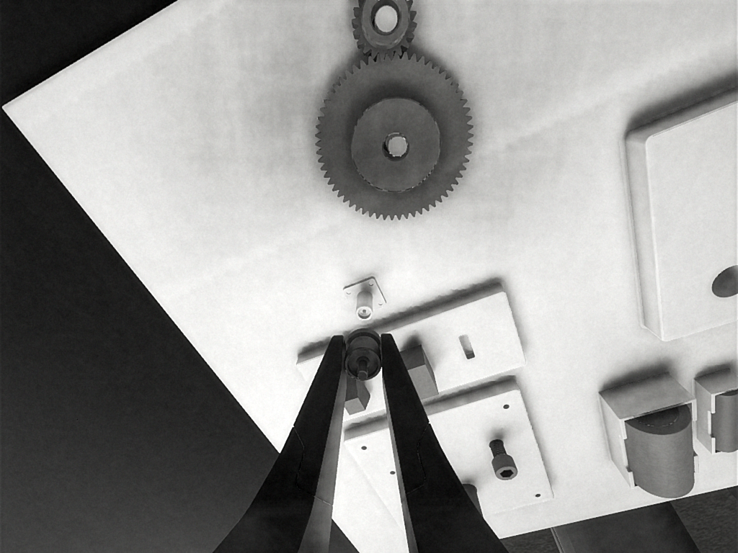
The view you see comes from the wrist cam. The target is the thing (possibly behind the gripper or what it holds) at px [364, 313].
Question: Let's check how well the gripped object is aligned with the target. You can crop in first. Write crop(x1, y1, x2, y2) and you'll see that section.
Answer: crop(300, 280, 440, 420)
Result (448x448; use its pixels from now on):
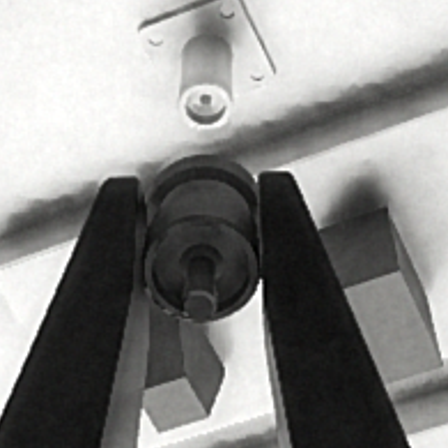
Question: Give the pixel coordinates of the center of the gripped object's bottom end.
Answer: [205, 206]
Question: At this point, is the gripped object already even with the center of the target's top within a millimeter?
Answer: no
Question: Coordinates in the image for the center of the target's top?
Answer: [205, 107]
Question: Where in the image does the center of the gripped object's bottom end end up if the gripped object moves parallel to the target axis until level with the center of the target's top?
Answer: [208, 84]
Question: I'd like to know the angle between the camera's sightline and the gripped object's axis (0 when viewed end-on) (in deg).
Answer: 27.8
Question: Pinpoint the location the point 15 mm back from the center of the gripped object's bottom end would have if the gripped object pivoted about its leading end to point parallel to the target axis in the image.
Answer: [203, 289]
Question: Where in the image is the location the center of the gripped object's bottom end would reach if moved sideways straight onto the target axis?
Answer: [201, 232]
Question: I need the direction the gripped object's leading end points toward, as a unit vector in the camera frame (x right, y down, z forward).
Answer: [0.02, -0.29, 0.96]
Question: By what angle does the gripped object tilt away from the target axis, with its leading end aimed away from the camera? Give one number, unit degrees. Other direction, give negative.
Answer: 9.3
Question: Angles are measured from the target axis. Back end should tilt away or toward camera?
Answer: away
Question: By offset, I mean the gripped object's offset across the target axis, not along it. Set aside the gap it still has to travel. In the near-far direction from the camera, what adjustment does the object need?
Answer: Move it farther from the camera.
